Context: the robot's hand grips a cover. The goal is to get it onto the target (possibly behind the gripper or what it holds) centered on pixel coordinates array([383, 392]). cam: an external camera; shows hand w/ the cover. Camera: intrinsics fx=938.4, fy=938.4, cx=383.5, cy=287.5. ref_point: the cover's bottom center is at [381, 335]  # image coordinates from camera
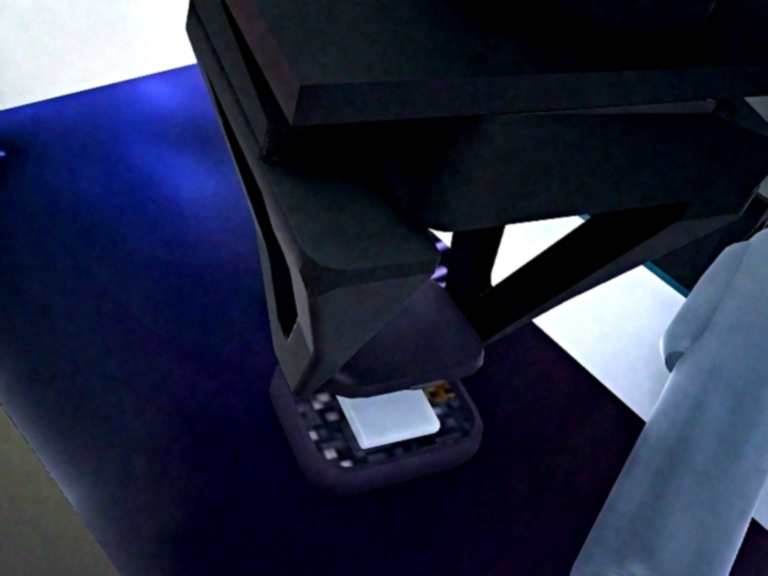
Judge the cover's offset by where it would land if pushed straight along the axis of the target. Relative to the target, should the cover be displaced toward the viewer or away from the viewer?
Toward the viewer
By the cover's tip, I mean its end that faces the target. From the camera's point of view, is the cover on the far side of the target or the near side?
The far side
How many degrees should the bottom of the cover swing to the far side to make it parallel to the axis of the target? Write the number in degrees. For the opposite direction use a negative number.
5
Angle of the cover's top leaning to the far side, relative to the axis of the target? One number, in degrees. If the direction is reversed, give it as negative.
5
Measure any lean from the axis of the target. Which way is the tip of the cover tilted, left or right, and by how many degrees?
Right, 3 degrees
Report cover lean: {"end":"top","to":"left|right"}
{"end":"top","to":"left"}
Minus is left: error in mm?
-4 mm
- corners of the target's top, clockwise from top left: [324, 360], [401, 346], [444, 424], [363, 442]
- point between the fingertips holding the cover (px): [378, 350]
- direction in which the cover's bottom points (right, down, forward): [-0.18, 0.77, 0.61]
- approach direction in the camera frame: [-0.21, 0.71, 0.67]
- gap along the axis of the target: 10 mm
